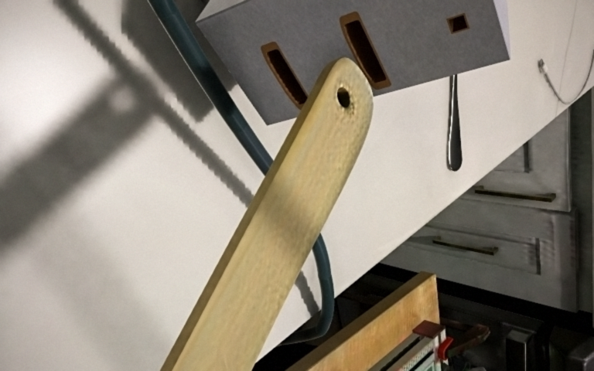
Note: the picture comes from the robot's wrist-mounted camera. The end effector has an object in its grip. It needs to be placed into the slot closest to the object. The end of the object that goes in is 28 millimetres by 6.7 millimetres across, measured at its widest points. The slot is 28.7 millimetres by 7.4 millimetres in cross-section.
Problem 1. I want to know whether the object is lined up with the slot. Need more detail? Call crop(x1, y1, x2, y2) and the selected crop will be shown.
crop(160, 0, 500, 340)
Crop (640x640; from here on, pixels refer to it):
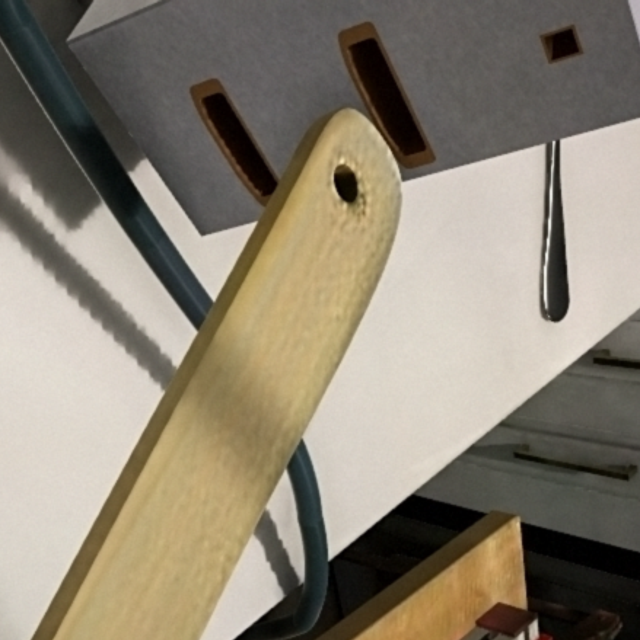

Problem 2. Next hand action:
Tilt the object's rear end 8 deg right and 5 deg to the near side, pivoting on its leading end. Turn it 7 deg clockwise, as seen from its rear end. Move the object 0.06 cm right. Then guide it straight in.
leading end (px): (372, 140)
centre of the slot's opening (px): (385, 100)
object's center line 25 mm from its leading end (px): (330, 225)
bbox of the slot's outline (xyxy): [347, 38, 425, 155]
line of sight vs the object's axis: 43 deg
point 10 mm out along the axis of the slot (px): (378, 129)
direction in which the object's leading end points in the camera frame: [0.37, -0.75, 0.55]
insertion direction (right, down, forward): [0.23, -0.73, 0.64]
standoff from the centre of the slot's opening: 1.36 cm
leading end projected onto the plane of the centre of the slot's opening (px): (382, 101)
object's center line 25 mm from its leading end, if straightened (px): (350, 222)
